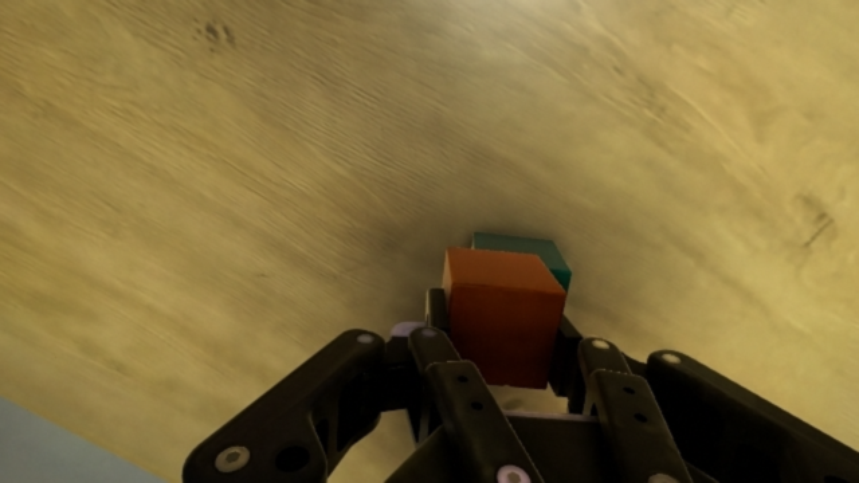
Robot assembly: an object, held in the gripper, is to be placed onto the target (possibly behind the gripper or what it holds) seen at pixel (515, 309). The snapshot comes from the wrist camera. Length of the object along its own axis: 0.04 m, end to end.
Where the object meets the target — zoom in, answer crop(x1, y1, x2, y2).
crop(280, 30, 650, 400)
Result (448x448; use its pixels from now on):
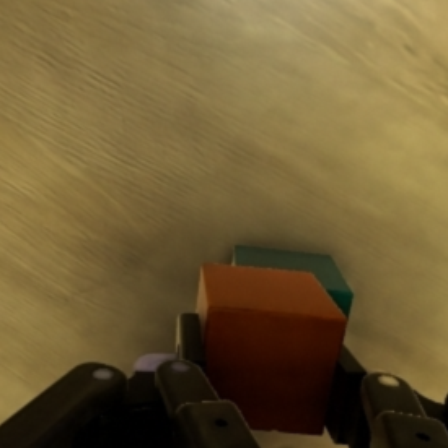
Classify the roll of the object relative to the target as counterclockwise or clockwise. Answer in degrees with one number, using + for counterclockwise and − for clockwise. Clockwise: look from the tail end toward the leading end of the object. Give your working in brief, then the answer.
Across its leading end, its midline runs from (195, 312) to (303, 322)
Matched to the target, that would run from (195, 312) to (303, 321)
So it's rolled about 0°
So: 0
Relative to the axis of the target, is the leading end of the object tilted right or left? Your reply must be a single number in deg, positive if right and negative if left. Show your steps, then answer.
Leading end at (249, 317)
30 mm back along its center line: (262, 357)
If it were straight, that would be at (253, 360)
The difference has a component of 9.4 px right
At about 3.33 px/mm, that's 9.4 / 3.33 = 2.8 mm
Its tail end leans asin(2.8 / 30) = 5° that way, so its leading end points left
So: -5
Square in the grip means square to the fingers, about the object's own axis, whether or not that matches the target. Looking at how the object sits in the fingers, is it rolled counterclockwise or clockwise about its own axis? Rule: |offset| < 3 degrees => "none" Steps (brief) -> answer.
Across its leading end, its midline runs from (195, 312) to (303, 322)
Square in the fingers, that would run from (195, 313) to (303, 321)
So it's rolled about 1° clockwise
So: none
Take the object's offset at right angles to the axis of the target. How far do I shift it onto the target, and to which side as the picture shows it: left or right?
12.3 mm to the right
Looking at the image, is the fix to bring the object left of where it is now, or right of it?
The fix is to bring it right.
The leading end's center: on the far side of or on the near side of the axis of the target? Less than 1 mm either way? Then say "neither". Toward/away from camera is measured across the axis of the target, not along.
near side
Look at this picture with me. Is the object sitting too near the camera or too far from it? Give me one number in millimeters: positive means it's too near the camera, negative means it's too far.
+28.3 mm
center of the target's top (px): (285, 339)
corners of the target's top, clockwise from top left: (235, 279), (355, 293), (332, 395), (221, 381)
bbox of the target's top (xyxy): [221, 279, 355, 395]
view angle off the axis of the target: 29 degrees
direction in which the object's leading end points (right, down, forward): [0.00, -0.29, 0.96]
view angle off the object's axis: 25 degrees
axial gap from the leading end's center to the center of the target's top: 32.3 mm
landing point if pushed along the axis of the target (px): (246, 284)
